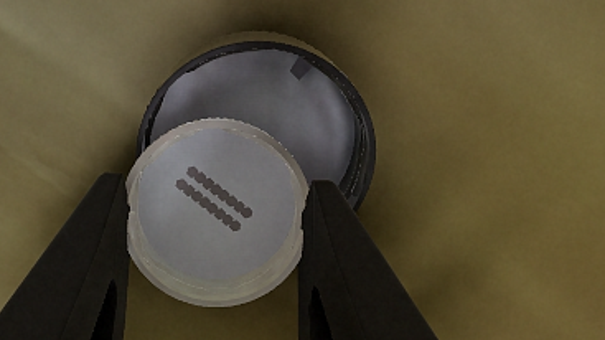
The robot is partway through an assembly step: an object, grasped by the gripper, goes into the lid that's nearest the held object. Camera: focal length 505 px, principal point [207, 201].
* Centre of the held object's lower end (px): [216, 203]
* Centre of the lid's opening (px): [254, 164]
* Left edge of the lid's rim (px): [141, 166]
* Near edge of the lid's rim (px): [255, 47]
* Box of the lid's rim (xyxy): [141, 48, 369, 260]
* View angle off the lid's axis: 22°
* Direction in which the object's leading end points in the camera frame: [0.02, -0.20, 0.98]
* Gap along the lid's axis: 4.5 mm
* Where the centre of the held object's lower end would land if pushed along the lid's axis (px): [216, 192]

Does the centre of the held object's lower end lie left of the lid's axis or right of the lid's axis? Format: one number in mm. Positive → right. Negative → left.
-6.9

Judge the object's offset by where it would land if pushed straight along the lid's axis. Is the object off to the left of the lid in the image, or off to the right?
It's off to the left.

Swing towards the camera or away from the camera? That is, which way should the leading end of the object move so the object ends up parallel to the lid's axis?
Towards

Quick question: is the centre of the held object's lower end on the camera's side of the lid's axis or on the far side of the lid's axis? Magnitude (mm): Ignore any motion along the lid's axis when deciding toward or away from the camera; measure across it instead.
5.4 mm to the far side

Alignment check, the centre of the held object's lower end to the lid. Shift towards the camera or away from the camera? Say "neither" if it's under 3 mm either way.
Towards
